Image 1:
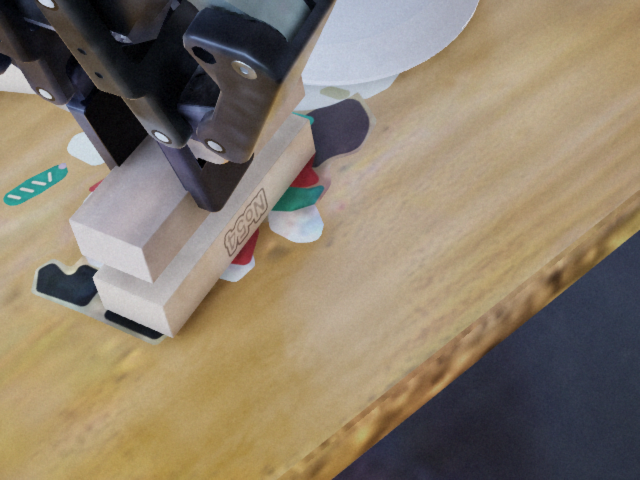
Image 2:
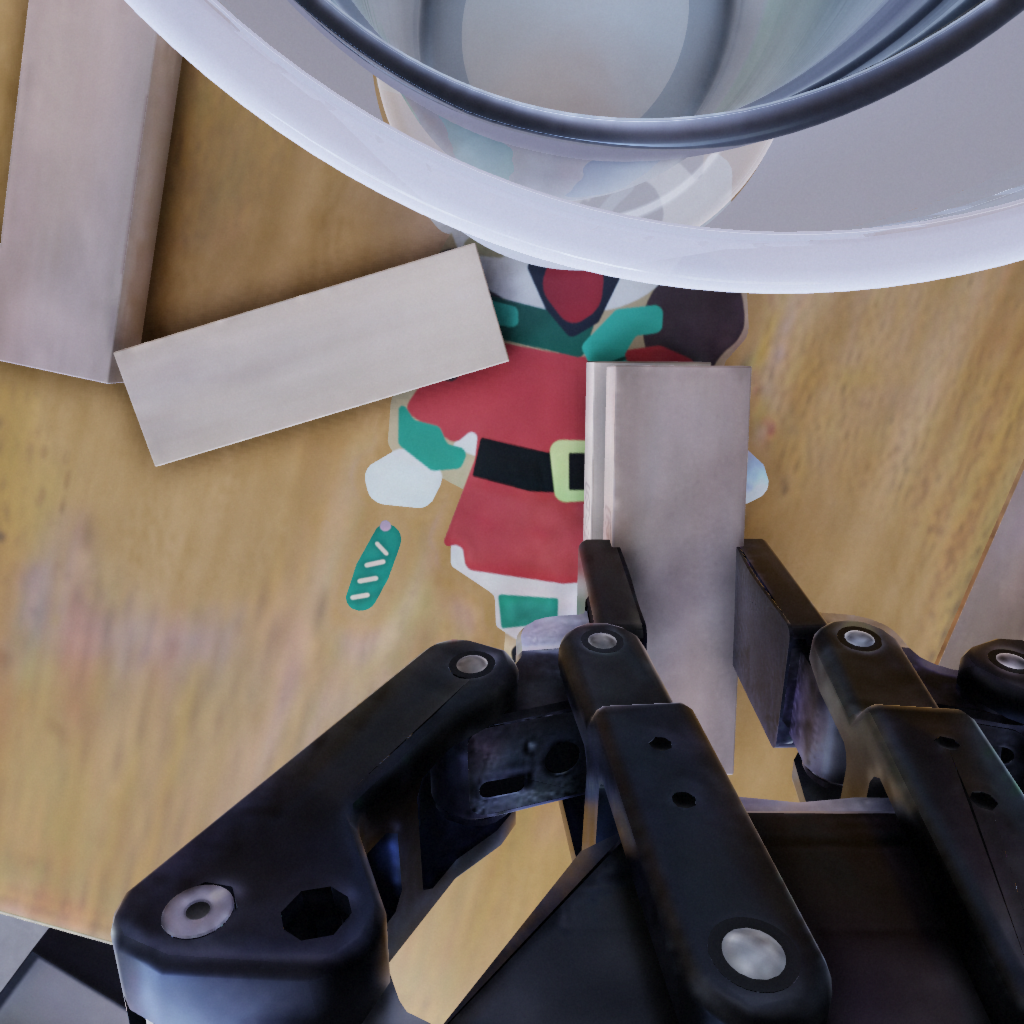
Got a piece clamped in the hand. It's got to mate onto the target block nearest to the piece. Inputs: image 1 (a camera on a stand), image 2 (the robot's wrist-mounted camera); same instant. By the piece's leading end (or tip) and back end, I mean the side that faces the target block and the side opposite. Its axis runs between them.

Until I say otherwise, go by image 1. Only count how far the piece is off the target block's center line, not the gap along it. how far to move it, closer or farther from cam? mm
farther, 1.6 mm
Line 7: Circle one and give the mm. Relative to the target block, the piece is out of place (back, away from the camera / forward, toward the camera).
Forward, toward the camera, 1.6 mm
